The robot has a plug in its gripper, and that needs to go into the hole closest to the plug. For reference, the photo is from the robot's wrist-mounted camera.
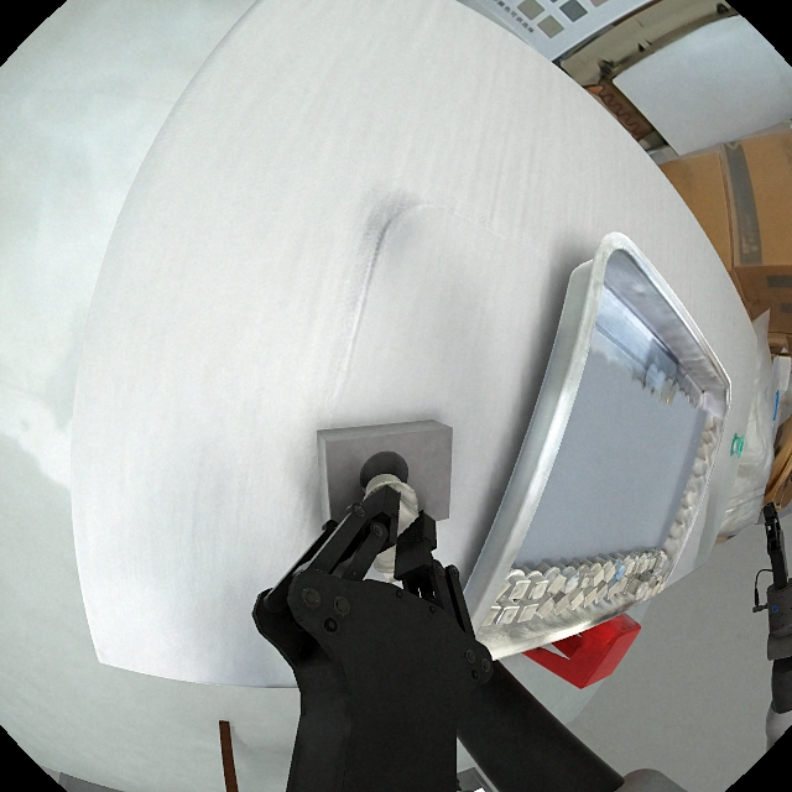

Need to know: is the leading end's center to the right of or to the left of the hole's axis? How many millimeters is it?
Left, 3 mm
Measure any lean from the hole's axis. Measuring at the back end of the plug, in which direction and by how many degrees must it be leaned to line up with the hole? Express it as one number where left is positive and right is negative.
-10.6°
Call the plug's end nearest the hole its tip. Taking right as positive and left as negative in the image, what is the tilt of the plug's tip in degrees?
10.6°
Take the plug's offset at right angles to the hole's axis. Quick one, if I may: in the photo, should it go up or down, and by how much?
Up, 5 mm
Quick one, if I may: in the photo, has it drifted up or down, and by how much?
Down, 5 mm
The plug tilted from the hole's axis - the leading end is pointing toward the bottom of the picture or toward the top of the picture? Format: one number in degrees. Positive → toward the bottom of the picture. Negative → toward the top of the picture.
-6.4
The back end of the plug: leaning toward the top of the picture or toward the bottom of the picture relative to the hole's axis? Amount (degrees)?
Down, 6.4°
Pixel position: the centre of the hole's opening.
x=384, y=476
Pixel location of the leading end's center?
x=384, y=489
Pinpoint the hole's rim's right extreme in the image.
x=408, y=472
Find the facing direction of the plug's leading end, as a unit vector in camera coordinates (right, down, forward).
[-0.20, -0.25, 0.95]
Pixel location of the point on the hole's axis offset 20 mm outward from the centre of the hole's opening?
x=399, y=489
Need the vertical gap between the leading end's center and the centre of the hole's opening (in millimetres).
7 mm
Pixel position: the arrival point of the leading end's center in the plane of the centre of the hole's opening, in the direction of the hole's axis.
x=379, y=484
